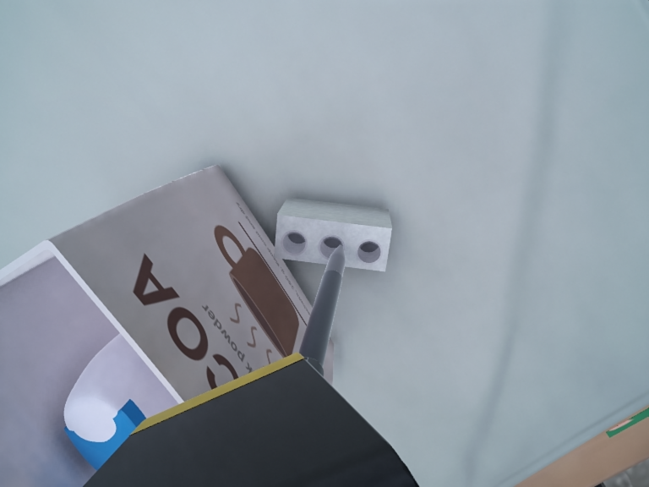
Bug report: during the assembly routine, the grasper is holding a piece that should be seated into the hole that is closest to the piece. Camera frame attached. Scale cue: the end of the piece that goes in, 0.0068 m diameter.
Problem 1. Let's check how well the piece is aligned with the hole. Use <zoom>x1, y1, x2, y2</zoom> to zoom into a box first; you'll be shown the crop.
<zoom>290, 200, 390, 300</zoom>
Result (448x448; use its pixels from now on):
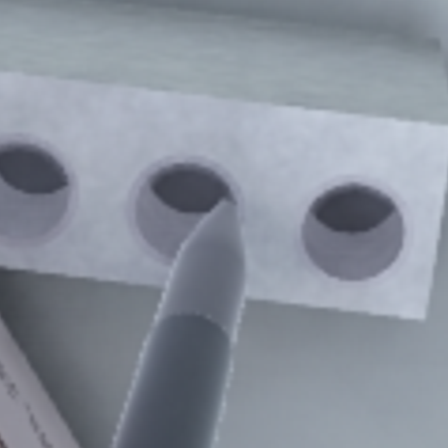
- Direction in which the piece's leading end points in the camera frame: [0.13, -0.35, 0.93]
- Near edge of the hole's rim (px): [193, 163]
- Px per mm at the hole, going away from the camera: 8.2
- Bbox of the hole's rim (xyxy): [134, 162, 237, 260]
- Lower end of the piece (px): [230, 197]
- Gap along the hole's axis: 1.4 mm
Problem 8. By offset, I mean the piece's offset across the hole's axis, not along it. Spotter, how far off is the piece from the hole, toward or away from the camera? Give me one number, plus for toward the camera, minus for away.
+3.0 mm
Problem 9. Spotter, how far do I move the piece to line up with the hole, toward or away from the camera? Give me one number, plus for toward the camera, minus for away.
-3.0 mm
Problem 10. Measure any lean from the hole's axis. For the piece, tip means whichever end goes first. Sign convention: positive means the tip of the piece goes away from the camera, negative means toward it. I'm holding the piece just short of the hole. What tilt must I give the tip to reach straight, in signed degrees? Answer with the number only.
2.8
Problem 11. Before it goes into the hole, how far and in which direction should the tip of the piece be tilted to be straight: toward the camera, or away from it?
2.8° away from the camera
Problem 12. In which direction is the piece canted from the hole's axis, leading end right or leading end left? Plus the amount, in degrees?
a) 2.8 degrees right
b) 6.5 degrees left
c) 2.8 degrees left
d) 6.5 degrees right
a
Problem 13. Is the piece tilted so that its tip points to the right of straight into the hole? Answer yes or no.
yes
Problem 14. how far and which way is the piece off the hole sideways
4.9 mm right
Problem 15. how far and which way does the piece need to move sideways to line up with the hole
4.9 mm left
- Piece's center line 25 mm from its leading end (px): [207, 283]
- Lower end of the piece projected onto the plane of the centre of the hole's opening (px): [231, 193]
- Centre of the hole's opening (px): [185, 211]
